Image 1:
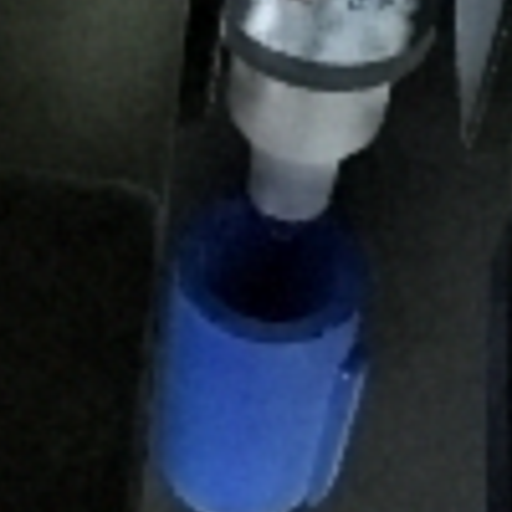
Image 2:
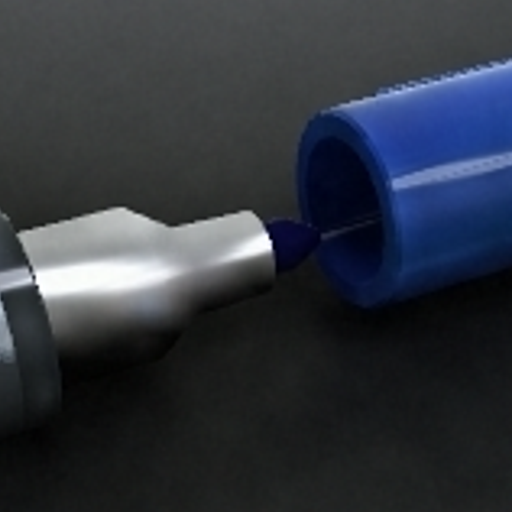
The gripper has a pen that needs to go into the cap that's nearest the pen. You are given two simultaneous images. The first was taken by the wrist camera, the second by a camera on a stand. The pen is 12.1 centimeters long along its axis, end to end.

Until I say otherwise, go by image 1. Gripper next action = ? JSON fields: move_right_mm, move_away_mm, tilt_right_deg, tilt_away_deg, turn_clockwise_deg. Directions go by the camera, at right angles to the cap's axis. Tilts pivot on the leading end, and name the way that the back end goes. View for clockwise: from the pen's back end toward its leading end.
{"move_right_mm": -0.4, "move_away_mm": -2.0, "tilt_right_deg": 0, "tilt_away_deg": 0, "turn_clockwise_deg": 0}
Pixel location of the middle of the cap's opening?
(271, 264)
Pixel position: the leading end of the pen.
(280, 235)
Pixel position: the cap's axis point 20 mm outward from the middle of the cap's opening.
(297, 111)
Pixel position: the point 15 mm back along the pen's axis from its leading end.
(301, 122)
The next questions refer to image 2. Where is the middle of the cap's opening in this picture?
(343, 212)
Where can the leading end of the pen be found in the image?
(320, 234)
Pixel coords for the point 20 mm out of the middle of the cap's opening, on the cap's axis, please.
(131, 272)
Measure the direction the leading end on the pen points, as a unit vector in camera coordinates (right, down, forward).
[0.90, -0.29, 0.32]
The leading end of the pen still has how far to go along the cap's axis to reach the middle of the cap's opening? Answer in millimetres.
2.0 mm
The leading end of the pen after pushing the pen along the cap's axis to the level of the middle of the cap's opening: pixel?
(339, 229)
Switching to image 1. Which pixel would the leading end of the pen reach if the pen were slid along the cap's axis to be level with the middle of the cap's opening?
(278, 248)
